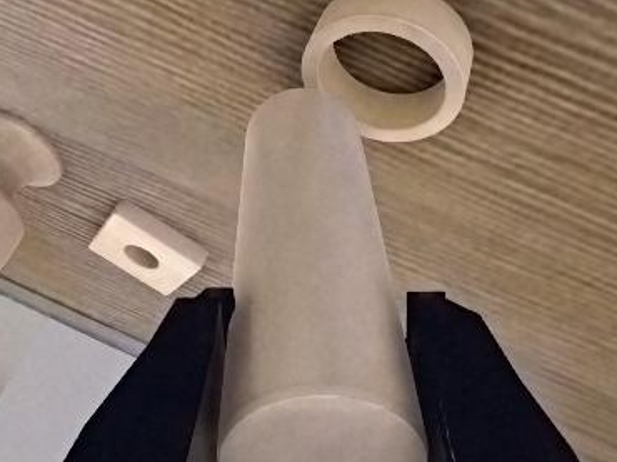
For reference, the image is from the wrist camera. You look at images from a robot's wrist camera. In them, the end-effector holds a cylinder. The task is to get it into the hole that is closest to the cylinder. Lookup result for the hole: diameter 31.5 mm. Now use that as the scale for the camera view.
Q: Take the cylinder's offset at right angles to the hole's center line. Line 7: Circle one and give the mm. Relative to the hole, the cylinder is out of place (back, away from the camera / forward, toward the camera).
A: Back, away from the camera, 16.7 mm

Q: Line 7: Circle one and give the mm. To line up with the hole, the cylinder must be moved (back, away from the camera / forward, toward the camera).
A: Forward, toward the camera, 16.7 mm

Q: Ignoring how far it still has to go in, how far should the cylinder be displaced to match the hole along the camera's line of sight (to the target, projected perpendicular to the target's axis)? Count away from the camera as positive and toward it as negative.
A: -16.7 mm

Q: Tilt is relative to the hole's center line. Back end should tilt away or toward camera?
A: away

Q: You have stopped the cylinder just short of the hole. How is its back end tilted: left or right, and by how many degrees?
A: Right, 14°

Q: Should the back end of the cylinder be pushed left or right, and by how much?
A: Left, 14°

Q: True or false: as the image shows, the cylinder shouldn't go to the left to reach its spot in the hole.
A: True

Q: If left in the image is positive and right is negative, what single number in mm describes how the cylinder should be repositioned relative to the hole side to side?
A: -13.0 mm
